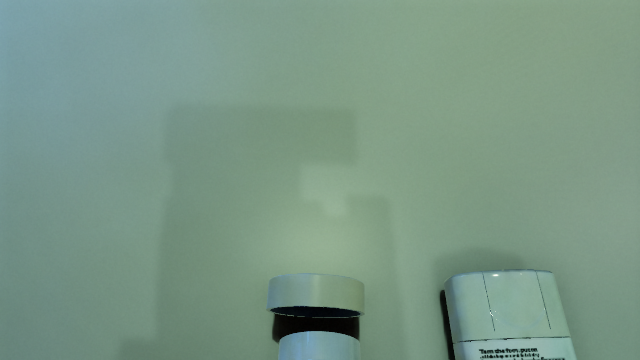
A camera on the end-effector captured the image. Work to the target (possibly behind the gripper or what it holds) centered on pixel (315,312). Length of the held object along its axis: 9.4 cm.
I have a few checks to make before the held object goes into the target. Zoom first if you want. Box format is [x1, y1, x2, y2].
[230, 190, 400, 360]
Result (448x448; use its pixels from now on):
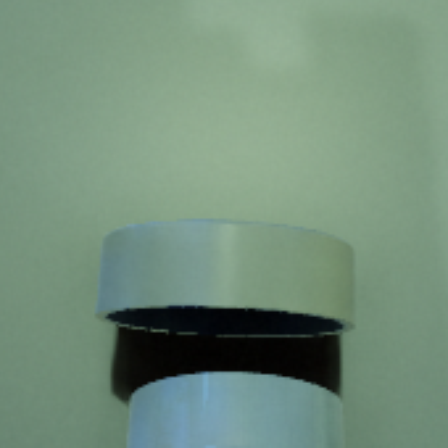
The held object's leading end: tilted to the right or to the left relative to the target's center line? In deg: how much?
1 deg left
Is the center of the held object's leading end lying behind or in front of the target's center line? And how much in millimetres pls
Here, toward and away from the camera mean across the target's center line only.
Can't tell exactly from this view: probably between 4.0 mm in front and 11.0 mm behind. A closer look or another angle would help.
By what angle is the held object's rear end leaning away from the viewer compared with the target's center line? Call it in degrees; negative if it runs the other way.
-13
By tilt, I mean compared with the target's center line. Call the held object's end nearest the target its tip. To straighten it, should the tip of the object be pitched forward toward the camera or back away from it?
The tip should be pitched forward toward the camera.
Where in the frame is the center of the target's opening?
(225, 322)
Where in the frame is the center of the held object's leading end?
(236, 405)
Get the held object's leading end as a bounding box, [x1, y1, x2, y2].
[130, 372, 341, 434]
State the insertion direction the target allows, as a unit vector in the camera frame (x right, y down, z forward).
[0.04, -0.91, 0.41]
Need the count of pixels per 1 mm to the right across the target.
6.6
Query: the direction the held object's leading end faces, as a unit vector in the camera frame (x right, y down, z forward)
[0.02, -0.79, 0.61]
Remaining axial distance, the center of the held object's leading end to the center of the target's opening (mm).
11.7 mm
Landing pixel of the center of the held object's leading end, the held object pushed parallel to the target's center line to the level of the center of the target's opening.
(239, 322)
